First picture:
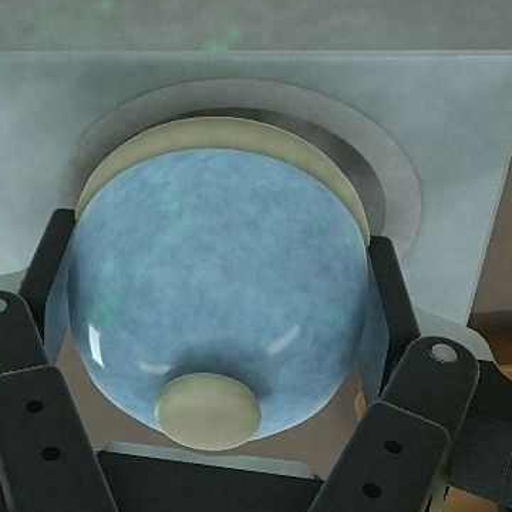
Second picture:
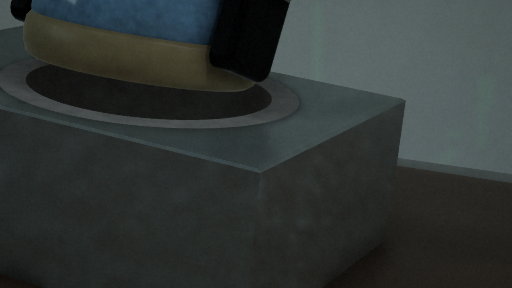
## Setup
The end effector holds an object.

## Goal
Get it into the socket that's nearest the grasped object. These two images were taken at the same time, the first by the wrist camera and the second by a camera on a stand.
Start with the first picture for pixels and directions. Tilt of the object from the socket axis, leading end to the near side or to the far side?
Far side
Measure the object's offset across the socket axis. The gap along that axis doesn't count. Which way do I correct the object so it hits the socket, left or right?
right
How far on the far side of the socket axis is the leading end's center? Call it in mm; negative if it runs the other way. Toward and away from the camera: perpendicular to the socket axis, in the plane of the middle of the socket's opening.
-0.2
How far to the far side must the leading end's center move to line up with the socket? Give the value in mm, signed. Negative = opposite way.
0.2
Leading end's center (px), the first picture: (220, 226)
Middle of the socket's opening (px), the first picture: (237, 215)
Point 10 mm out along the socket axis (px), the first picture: (236, 249)
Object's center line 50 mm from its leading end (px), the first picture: (207, 418)
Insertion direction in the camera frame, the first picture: [0.10, -0.66, 0.75]
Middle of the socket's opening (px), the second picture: (150, 86)
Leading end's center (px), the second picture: (140, 69)
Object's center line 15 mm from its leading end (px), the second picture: (148, 15)
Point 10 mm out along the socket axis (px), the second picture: (153, 50)
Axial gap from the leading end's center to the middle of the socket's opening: 4.0 mm
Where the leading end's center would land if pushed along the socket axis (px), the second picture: (139, 83)
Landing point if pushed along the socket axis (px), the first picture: (221, 213)
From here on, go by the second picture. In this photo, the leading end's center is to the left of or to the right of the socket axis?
Left
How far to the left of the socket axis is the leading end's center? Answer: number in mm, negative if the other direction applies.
3.0
